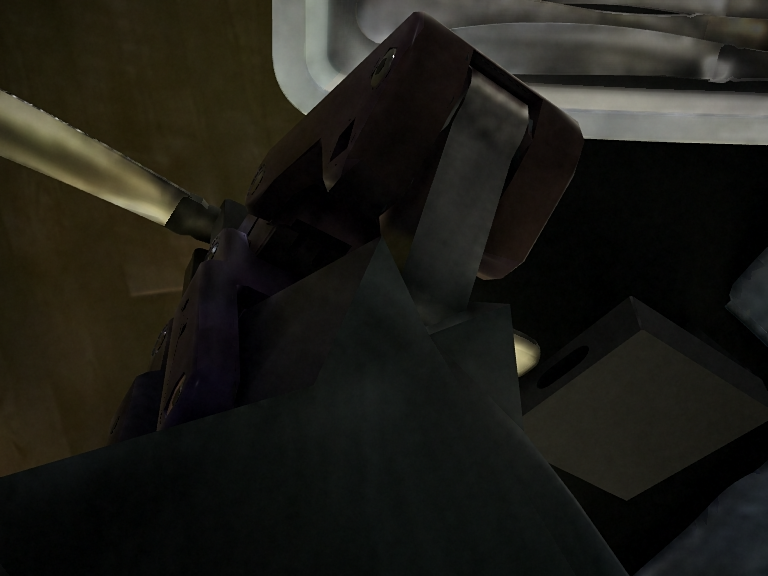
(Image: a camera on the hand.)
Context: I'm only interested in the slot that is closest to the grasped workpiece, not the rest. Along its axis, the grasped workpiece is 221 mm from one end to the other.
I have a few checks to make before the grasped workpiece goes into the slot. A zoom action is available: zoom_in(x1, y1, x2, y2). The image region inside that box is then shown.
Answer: zoom_in(460, 280, 630, 450)
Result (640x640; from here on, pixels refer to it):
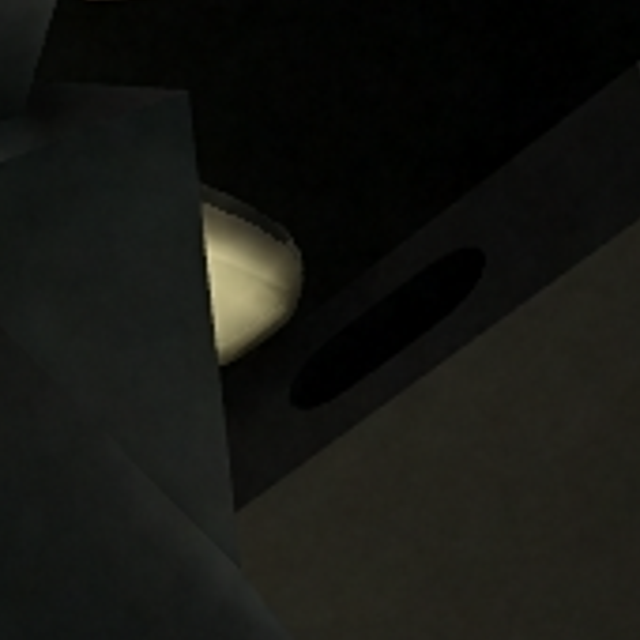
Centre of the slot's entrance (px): (384, 329)
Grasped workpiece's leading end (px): (267, 330)
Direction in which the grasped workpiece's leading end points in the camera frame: [0.81, 0.37, 0.46]
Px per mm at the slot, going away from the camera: 7.8
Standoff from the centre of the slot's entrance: 3 mm
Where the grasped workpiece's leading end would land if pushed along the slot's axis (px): (291, 343)
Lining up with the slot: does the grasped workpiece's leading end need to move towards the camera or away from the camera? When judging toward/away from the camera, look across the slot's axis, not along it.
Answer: Towards
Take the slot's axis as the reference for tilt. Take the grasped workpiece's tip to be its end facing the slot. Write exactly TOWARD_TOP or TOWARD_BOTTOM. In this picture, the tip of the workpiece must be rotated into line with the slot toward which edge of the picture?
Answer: TOWARD_BOTTOM
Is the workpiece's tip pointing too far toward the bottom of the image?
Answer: No
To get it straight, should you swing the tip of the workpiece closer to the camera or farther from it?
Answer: closer
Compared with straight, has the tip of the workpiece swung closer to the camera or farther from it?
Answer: farther
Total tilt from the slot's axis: 7 degrees
